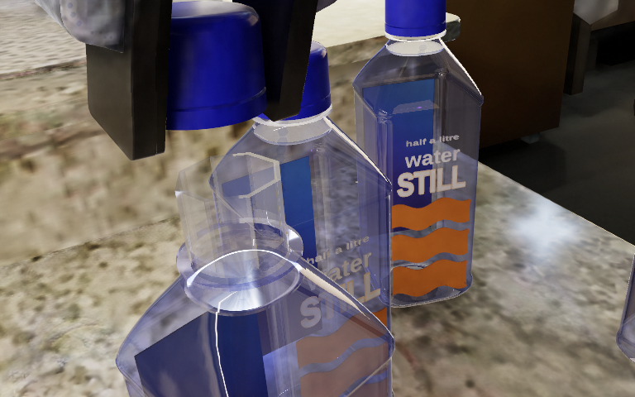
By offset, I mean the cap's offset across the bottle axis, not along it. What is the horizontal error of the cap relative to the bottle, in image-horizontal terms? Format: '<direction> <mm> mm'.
left 5 mm
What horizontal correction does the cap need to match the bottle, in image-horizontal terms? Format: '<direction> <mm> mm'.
right 5 mm
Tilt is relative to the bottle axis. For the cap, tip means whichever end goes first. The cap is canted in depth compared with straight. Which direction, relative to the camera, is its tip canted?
Toward the camera
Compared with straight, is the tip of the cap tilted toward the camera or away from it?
The tip is tilted 4° toward the camera.
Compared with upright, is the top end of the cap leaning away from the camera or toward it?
away
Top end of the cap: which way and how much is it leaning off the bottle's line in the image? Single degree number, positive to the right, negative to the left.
3°
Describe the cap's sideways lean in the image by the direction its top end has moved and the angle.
Right, 3°
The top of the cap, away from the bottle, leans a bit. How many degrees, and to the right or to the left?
3° to the right
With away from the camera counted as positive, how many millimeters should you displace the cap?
-5 mm
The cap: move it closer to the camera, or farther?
Closer
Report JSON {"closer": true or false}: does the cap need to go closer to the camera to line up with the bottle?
{"closer": true}
